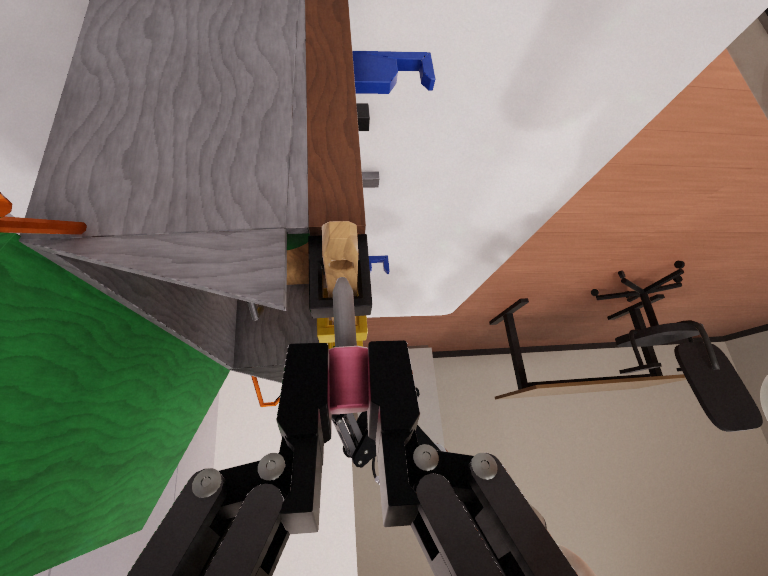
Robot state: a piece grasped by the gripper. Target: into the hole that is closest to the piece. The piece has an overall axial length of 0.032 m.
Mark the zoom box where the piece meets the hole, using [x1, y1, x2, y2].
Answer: [230, 200, 460, 430]
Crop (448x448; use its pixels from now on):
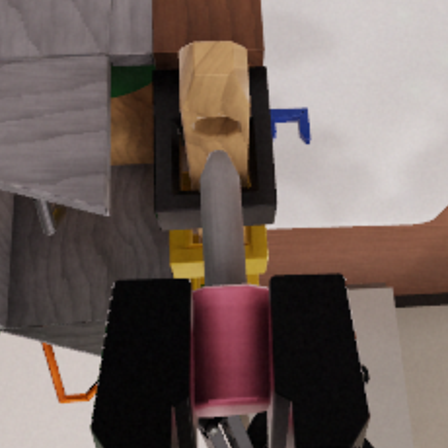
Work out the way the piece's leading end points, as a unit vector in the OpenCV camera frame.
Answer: [-0.09, -0.92, 0.38]
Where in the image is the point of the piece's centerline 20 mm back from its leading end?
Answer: [226, 305]
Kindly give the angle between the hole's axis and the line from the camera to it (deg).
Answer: 65
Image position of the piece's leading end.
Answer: [218, 152]
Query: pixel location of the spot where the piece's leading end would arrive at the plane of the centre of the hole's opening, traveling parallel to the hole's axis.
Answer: [216, 114]
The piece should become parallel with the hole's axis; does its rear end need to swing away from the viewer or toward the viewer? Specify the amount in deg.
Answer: 1 degree away
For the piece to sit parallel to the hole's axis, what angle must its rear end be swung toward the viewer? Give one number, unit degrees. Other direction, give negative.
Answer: -1
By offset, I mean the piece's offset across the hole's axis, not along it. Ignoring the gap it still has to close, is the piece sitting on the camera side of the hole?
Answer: Yes
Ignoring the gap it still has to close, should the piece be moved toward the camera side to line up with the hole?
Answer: No
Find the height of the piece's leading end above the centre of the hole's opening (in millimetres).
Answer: 5
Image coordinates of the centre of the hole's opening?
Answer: [216, 127]
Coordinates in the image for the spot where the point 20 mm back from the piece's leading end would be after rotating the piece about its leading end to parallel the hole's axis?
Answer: [225, 306]
